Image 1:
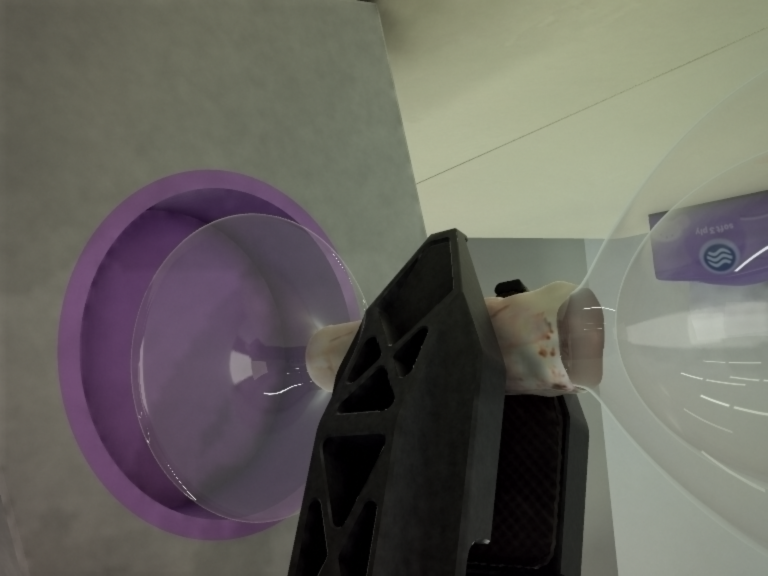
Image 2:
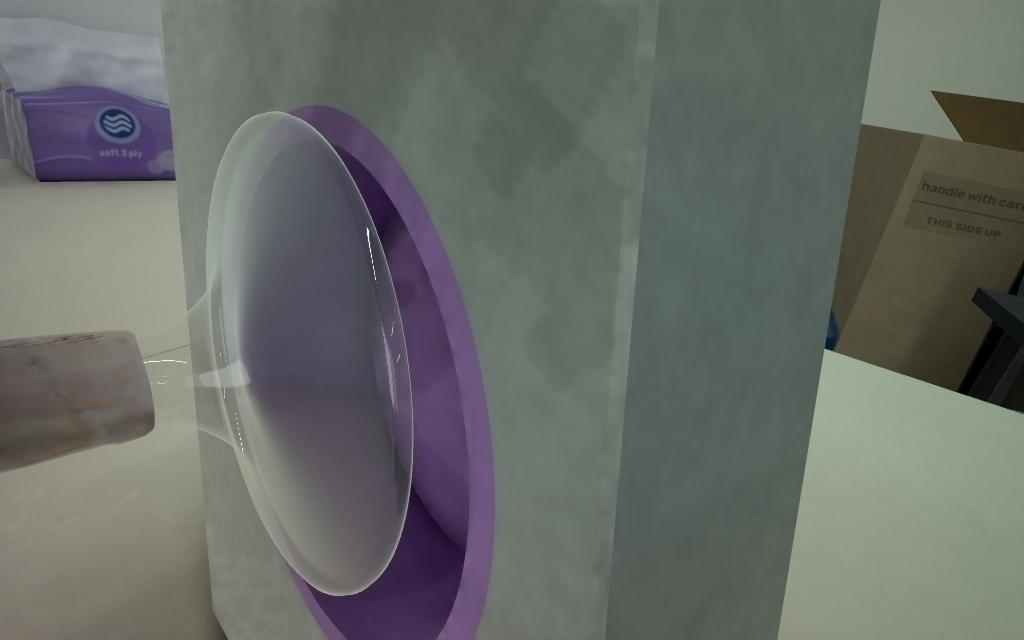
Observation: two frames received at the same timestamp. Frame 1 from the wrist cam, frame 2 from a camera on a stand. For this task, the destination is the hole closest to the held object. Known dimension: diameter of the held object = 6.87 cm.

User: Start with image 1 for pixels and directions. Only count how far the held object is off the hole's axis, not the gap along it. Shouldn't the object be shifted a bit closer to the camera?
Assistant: Yes
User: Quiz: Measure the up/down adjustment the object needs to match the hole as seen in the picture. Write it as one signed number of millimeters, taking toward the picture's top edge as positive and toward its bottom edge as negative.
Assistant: +3.8 mm
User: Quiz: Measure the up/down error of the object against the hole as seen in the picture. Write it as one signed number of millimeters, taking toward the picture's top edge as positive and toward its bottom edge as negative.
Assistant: -3.8 mm
